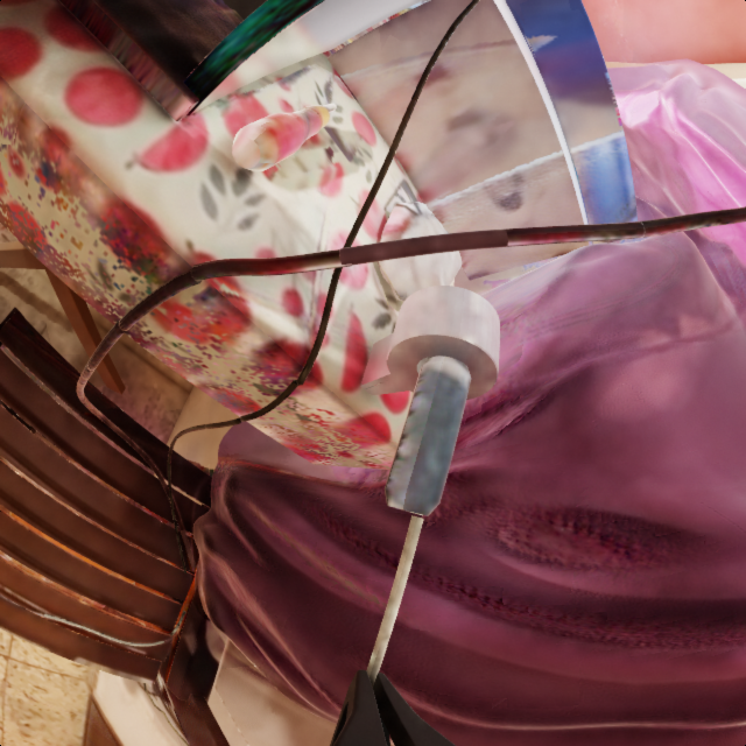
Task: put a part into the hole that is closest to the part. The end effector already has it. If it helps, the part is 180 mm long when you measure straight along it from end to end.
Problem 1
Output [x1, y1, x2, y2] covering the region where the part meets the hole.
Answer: [350, 260, 600, 510]
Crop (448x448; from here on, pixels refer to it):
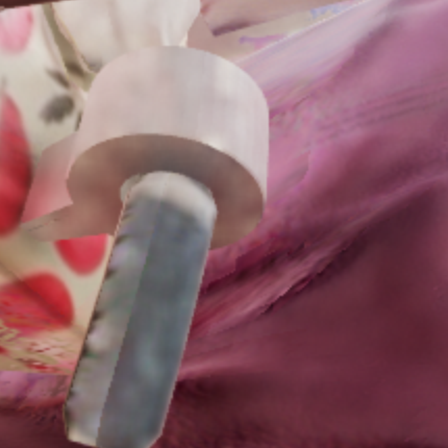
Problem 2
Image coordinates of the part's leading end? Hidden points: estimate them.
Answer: [176, 186]
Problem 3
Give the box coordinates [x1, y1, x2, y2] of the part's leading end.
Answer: [139, 167, 213, 204]
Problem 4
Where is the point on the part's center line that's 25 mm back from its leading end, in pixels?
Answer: [153, 284]
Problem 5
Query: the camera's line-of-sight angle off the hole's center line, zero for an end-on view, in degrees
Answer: 55
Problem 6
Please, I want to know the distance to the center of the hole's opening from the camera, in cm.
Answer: 16.6 cm
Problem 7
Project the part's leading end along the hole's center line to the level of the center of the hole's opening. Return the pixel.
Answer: [177, 177]
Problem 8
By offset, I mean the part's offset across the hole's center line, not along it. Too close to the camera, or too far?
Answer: Too close.
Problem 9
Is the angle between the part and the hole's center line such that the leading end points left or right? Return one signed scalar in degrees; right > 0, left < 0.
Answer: 4
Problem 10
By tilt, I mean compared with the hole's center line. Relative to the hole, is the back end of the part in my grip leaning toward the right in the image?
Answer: No
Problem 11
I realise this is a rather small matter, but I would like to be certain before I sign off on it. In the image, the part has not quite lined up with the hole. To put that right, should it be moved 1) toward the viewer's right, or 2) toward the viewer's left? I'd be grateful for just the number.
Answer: 2
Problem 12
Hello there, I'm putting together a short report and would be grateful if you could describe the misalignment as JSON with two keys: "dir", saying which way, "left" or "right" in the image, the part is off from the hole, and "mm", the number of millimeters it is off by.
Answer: {"dir": "right", "mm": 2.5}
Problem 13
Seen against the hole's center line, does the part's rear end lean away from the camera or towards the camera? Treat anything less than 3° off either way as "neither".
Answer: Away
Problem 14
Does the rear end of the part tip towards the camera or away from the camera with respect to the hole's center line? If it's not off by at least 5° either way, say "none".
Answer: Away
